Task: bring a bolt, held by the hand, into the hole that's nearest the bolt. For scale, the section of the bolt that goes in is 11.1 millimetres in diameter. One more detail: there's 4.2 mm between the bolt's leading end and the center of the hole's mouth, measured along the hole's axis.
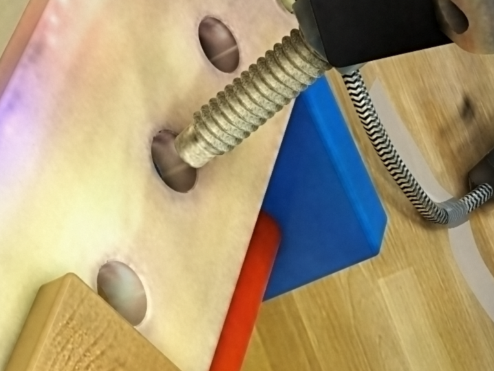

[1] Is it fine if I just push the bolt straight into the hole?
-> No. Tilt the bolt's rear end 12° down in the image and 9° toward the camera, pivoting on its leading end. Then slide it straight in.
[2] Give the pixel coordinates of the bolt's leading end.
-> (186, 153)
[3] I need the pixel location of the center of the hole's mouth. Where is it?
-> (175, 161)
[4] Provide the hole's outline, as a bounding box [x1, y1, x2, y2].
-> [152, 130, 197, 191]
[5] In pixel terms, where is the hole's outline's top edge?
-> (160, 131)
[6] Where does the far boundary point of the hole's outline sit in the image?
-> (192, 152)
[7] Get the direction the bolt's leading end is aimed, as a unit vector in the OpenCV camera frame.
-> [-0.69, 0.54, 0.48]
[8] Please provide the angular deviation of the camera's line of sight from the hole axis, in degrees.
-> 52
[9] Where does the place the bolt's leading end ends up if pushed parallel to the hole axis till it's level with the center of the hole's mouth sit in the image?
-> (172, 160)
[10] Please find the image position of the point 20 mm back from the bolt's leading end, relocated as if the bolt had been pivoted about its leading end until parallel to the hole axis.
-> (254, 119)
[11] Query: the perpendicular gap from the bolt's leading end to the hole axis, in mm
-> 0.7
